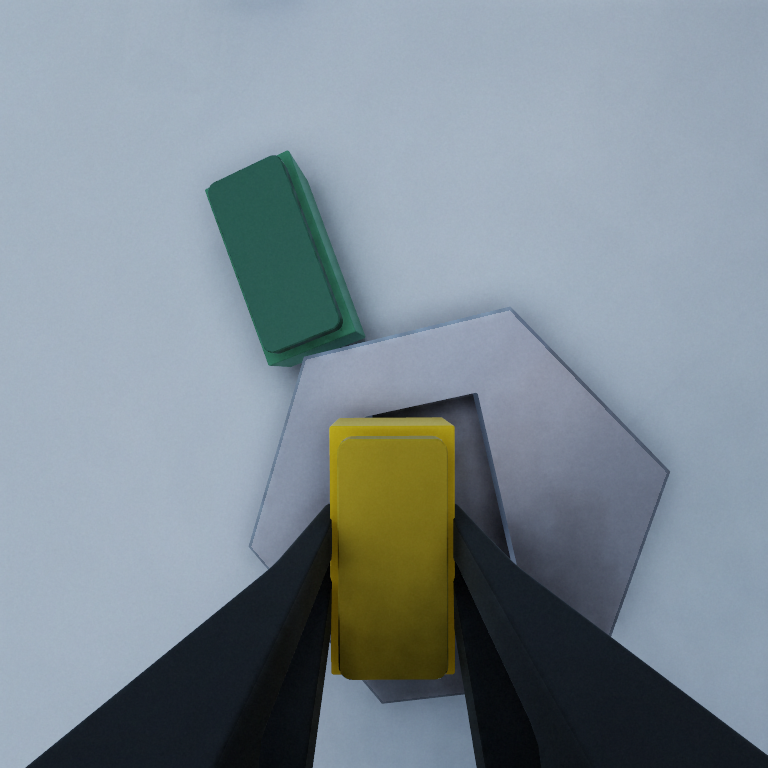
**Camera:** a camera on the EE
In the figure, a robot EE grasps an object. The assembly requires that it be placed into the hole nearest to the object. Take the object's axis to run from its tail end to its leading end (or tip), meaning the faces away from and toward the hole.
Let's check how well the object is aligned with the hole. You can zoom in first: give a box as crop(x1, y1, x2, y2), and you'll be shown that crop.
crop(260, 250, 670, 660)
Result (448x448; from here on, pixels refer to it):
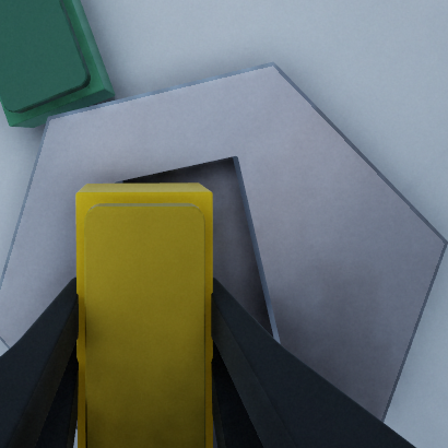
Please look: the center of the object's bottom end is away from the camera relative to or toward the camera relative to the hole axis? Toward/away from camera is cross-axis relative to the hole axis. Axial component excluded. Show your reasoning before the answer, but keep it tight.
Leading end at (143, 297), hole at (201, 286)
Gap along the axis ≈ 2.3 mm
Pushed straight in, it lands at (144, 293)
Its miss has a component of 14.6 px away from the camera
Scale that way ≈ 3.5 px/mm
Offset = 14.6 / 3.5 = 4.2 mm
=> away
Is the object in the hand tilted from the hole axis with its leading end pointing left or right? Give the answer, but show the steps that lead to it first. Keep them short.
Leading end at (143, 297)
20 mm back along its center line: (144, 331)
If it were straight, that would be at (134, 331)
The difference has a component of 10.6 px right
At about 4.36 px/mm, that's 10.6 / 4.36 = 2.4 mm
Its tail end leans asin(2.4 / 20) = 7° that way, so its leading end points left
=> left
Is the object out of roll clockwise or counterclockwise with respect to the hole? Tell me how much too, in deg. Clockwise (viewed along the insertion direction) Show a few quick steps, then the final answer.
Across its leading end, its midline runs from (86, 297) to (200, 296)
Matched to the hole, that would run from (88, 309) to (198, 284)
So it's rolled about 13° clockwise
=> clockwise, 13 degrees
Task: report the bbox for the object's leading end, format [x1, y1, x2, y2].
[85, 182, 200, 410]
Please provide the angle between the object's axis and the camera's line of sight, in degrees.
21 degrees
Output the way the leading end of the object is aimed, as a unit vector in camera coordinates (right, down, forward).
[0.00, -0.02, 1.00]
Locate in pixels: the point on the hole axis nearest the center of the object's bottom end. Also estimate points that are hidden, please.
(201, 289)
